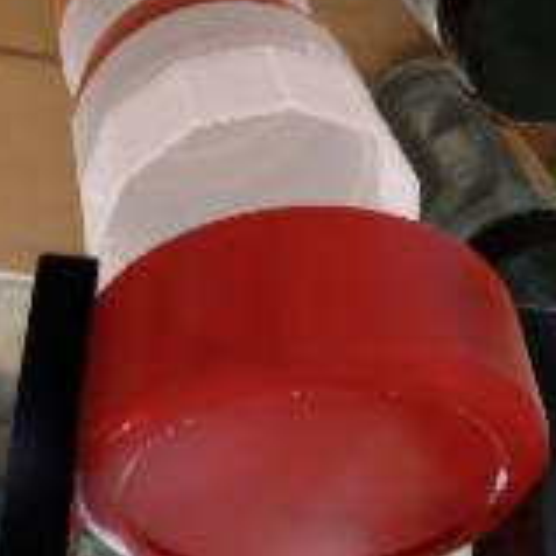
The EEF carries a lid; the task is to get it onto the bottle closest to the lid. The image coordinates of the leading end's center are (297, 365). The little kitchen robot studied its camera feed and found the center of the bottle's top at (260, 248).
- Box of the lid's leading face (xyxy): [76, 201, 515, 475]
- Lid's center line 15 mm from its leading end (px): (308, 470)
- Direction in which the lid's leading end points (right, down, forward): [-0.08, -0.81, 0.58]
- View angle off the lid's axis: 53°
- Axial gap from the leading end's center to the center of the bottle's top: 22.3 mm
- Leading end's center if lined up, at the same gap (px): (297, 364)
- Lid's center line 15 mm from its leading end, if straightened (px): (328, 463)
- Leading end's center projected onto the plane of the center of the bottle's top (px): (260, 249)
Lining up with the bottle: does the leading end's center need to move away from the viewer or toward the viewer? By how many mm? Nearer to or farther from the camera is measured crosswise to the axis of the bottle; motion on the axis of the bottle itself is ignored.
Toward, 0.3 mm
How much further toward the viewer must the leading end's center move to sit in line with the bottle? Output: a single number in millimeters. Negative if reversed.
0.3
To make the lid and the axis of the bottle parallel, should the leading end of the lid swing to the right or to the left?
Left
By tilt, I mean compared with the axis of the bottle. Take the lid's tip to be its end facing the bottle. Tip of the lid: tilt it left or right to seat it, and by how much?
Left by 9°
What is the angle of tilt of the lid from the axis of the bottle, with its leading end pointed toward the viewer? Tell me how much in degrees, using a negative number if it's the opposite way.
2
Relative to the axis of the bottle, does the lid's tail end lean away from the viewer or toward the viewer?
Away
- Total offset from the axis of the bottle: 0.3 mm
